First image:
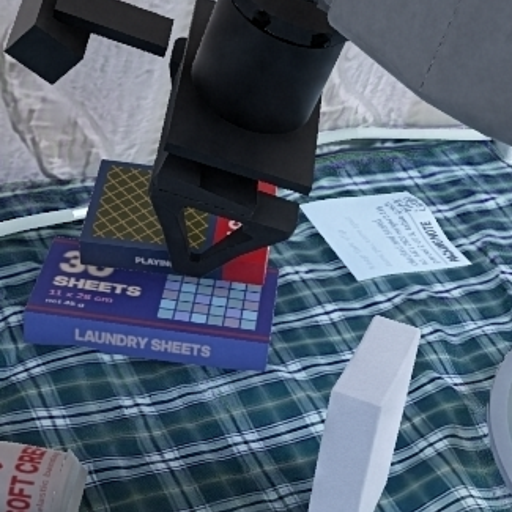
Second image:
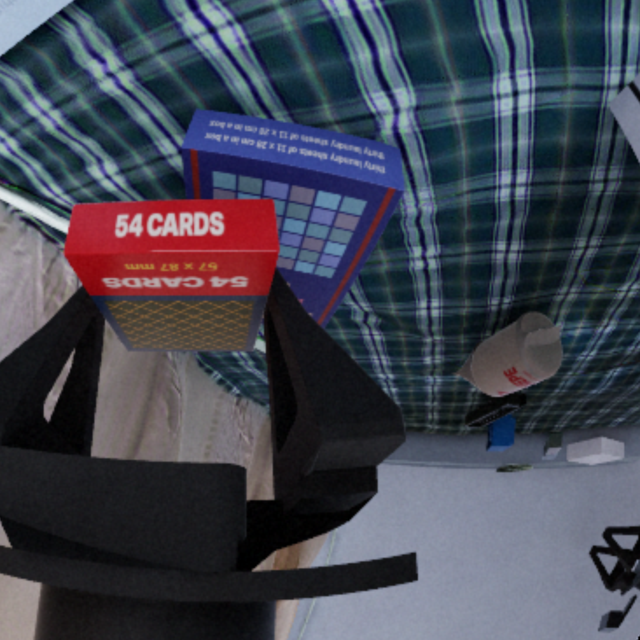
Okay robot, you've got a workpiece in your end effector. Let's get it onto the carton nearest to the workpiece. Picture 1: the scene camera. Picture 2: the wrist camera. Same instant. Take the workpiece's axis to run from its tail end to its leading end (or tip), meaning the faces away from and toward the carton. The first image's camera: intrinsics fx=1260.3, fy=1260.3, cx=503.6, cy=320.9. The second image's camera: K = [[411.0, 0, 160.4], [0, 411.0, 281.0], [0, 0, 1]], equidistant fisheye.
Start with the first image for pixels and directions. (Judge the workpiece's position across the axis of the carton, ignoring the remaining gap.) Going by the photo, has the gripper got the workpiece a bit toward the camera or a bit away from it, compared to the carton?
A bit away from the camera, 31.8 mm.
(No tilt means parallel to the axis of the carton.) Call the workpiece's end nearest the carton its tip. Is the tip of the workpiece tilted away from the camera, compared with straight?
Yes
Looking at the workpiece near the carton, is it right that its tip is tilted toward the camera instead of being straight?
No
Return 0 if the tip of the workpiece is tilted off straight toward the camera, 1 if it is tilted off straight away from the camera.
1
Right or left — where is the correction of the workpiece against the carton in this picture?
Left
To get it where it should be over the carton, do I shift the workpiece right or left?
left
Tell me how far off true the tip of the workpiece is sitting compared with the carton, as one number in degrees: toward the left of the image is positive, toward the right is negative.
-2.9°
